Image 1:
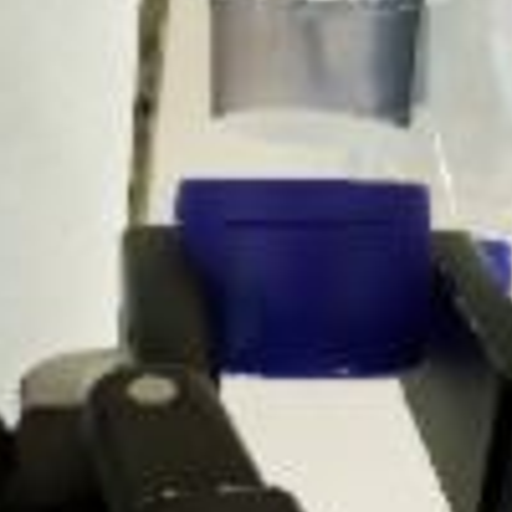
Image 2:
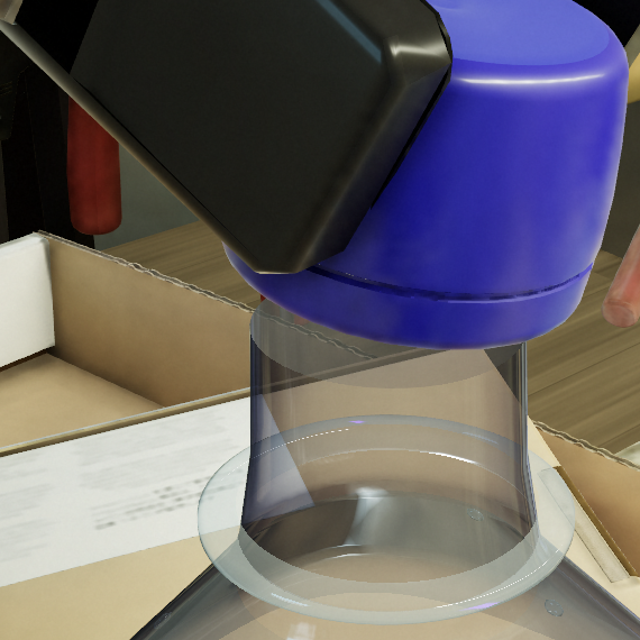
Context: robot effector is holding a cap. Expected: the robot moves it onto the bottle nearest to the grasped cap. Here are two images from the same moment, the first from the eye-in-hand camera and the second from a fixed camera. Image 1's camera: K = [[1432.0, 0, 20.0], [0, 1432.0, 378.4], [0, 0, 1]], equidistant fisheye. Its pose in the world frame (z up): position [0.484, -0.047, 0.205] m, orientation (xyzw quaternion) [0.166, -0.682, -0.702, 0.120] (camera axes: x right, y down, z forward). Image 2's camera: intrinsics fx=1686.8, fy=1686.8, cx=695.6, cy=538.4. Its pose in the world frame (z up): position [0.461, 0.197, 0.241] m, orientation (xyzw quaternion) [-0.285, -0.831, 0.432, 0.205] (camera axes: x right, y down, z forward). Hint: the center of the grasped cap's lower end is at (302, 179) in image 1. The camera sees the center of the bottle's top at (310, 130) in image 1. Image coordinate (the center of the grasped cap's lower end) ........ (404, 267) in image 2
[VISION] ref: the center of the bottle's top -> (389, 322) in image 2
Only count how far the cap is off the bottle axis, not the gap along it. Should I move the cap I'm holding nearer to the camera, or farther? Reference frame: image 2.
I should move it farther.

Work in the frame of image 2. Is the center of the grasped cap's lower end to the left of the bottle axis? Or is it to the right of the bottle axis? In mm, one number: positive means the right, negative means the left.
1.3

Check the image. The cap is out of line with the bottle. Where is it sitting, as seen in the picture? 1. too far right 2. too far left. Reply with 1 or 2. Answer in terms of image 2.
1
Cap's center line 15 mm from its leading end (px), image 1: (301, 310)
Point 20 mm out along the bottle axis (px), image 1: (300, 305)
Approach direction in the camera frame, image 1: [0.07, -1.00, -0.01]
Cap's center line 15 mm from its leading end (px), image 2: (431, 90)
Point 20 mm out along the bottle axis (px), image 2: (387, 88)
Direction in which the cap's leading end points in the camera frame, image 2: [-0.23, 0.82, 0.52]
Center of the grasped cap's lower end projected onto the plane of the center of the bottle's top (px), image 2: (404, 328)
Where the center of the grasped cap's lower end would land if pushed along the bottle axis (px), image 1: (305, 132)

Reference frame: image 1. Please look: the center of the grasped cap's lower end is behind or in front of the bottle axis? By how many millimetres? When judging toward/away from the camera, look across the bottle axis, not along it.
1.6 mm behind

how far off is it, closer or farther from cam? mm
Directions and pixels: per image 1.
farther, 1.6 mm

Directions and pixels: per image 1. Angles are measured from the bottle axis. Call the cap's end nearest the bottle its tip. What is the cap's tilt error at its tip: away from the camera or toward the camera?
The tip is off by 7.4° toward the camera.

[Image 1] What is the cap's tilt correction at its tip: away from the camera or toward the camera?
The tip needs 7.4° away from the camera.
